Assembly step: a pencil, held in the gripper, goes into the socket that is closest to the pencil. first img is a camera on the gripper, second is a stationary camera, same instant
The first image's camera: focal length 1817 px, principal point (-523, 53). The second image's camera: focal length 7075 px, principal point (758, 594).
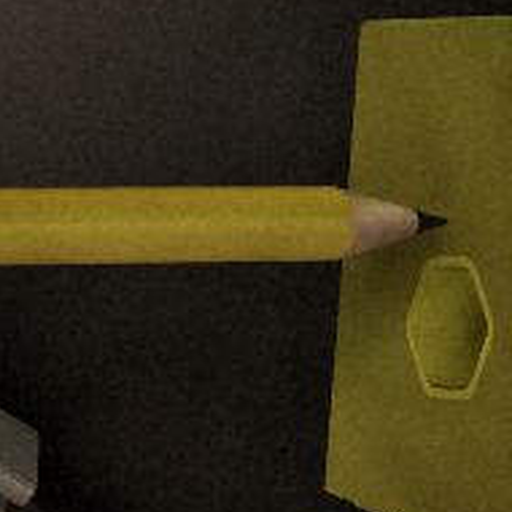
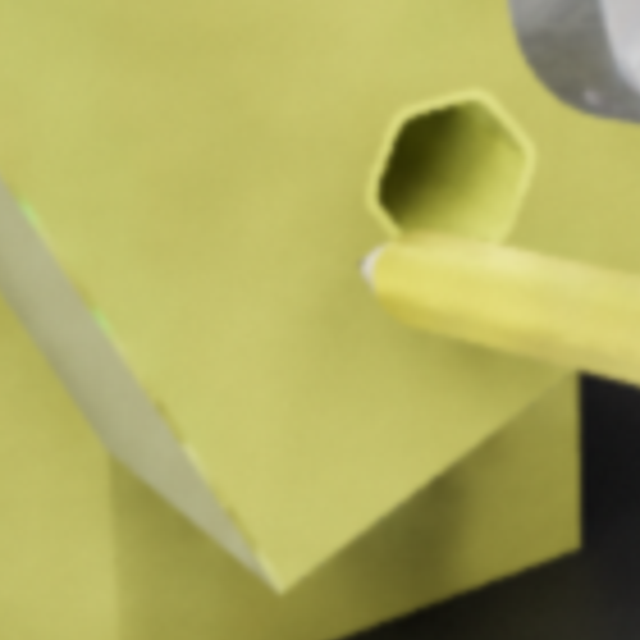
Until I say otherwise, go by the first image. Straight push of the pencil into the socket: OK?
Not yet. Tilt the pencil's rear end 5° toward the top of the picture and 10° further from the camera, pivoting on its leading end. Move the pencil 1.0 cm toward the bottom of the picture. Then push it straight in.
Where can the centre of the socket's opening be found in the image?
(448, 327)
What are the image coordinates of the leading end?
(445, 221)
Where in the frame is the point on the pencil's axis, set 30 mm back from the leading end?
(153, 225)
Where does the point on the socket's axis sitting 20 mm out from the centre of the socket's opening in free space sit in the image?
(233, 310)
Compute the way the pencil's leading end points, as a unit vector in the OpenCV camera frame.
[0.98, 0.01, 0.21]
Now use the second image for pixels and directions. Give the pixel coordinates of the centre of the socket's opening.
(451, 176)
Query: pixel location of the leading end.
(361, 264)
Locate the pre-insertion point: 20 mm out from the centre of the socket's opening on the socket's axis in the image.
(554, 243)
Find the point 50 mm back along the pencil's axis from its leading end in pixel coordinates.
(599, 320)
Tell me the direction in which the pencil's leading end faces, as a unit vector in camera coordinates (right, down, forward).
[-0.38, -0.12, 0.92]
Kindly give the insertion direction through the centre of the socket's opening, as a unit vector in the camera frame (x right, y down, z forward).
[-0.42, -0.30, 0.86]
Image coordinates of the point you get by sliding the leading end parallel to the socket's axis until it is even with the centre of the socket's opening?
(359, 263)
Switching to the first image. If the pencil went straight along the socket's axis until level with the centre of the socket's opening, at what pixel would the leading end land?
(448, 222)
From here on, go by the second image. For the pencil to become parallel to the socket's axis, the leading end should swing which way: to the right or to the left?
left
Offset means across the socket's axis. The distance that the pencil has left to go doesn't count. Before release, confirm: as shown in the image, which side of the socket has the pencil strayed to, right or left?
Left
